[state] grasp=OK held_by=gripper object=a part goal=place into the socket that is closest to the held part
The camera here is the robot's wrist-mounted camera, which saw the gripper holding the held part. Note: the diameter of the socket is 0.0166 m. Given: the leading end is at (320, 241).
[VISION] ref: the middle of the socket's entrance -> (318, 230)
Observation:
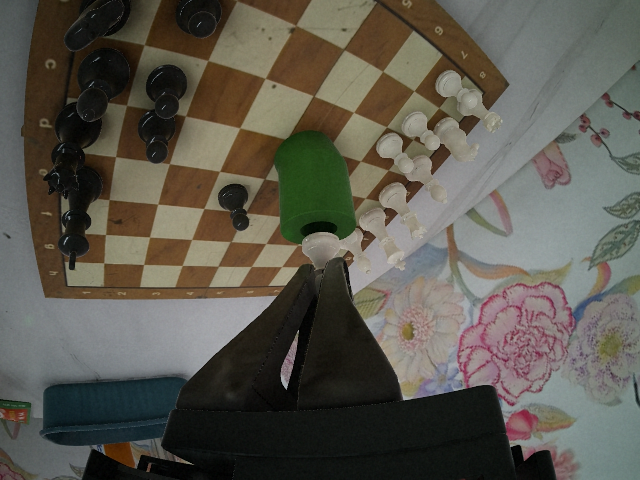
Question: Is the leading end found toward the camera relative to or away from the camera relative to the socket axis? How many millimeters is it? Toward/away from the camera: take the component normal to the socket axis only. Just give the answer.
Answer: Toward, 4.2 mm

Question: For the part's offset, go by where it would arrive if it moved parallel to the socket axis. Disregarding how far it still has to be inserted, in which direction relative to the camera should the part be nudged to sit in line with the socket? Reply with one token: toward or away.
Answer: away

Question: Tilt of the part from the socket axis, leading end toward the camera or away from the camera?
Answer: Away

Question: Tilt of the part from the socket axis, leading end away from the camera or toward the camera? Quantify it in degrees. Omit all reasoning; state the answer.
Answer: Away, 6°
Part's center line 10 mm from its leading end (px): (322, 262)
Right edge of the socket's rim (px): (337, 228)
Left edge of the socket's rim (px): (300, 232)
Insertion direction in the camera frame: [-0.09, -0.91, 0.41]
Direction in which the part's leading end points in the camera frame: [-0.07, -0.86, 0.50]
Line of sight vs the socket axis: 64°
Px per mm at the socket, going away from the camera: 1.0
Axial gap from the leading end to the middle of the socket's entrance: 7.3 mm
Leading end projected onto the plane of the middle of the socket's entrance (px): (319, 225)
